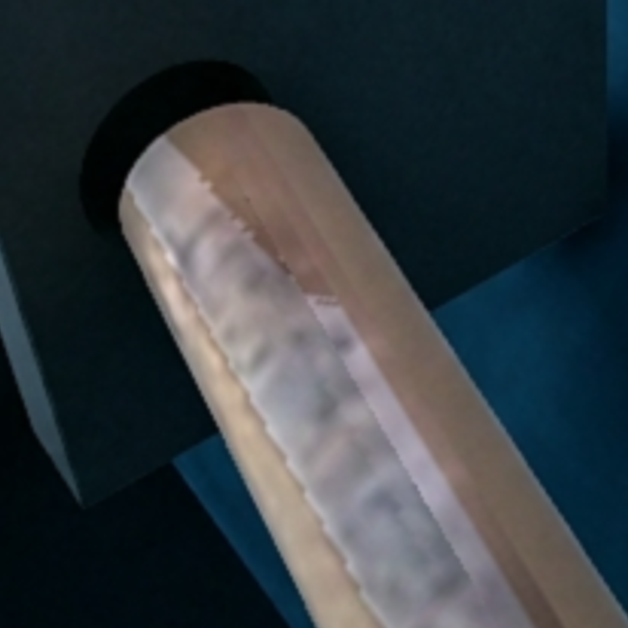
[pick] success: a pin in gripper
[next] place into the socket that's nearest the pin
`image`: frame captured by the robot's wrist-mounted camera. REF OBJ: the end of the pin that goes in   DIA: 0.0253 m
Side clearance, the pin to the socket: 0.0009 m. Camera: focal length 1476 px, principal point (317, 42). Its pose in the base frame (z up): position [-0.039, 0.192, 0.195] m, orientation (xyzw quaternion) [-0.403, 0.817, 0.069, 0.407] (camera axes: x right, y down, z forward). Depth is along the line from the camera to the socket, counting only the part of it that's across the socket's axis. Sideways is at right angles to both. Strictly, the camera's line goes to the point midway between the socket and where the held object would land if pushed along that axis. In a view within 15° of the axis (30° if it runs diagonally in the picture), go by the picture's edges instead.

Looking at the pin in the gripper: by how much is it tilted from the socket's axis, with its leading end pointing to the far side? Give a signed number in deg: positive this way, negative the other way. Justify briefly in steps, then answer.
If it were straight, the pin would be seen about 44° from end-on
It's seen about 50° from end-on
Its tail end leans 50 - 44 = 6° to the far side, so its leading end points to the near side
So: -6

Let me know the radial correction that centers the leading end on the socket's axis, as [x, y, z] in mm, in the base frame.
[-0.2, 0.4, 2.3]

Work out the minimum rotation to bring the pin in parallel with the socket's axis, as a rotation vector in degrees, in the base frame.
[0, 0, 12]

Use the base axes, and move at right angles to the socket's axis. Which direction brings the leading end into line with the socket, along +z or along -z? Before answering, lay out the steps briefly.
Move right ≈ -1.4 mm, along [0.32, -0.84, -0.44]
Move to the far side ≈ -1.9 mm, along [-0.16, 0.42, -0.90]
z: -1.4 × -0.44 + -1.9 × -0.9 = 2.3 mm
So: +z

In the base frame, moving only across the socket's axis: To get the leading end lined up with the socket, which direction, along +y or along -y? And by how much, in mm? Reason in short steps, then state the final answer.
Move right ≈ -1.4 mm, along [0.32, -0.84, -0.44]
Move to the far side ≈ -1.9 mm, along [-0.16, 0.42, -0.90]
y: -1.4 × -0.84 + -1.9 × 0.42 = 0.4 mm
So: 0.4 mm +y

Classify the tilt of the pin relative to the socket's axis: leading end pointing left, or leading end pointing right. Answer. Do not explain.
Right

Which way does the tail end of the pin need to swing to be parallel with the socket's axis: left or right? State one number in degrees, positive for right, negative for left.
+11

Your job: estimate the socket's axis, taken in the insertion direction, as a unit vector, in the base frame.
[0.94, 0.35, 0.00]

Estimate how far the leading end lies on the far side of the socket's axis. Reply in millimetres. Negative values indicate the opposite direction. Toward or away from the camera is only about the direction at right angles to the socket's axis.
+1.9

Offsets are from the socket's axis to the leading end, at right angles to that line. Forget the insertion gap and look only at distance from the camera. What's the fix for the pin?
Move it toward the camera.

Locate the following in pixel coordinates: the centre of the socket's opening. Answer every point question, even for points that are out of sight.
(181, 159)

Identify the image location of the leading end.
(211, 173)

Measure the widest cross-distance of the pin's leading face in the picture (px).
201

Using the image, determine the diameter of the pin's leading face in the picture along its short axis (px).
128

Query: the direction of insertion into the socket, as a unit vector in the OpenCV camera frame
[-0.53, -0.43, 0.73]

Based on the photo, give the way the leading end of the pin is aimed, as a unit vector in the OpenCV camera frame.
[-0.43, -0.61, 0.67]

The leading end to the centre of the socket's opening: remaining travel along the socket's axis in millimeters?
3.5 mm

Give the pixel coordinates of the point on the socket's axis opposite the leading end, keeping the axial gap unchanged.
(195, 173)

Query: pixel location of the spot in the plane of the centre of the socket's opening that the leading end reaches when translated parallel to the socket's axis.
(198, 158)

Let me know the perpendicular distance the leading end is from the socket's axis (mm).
2.4
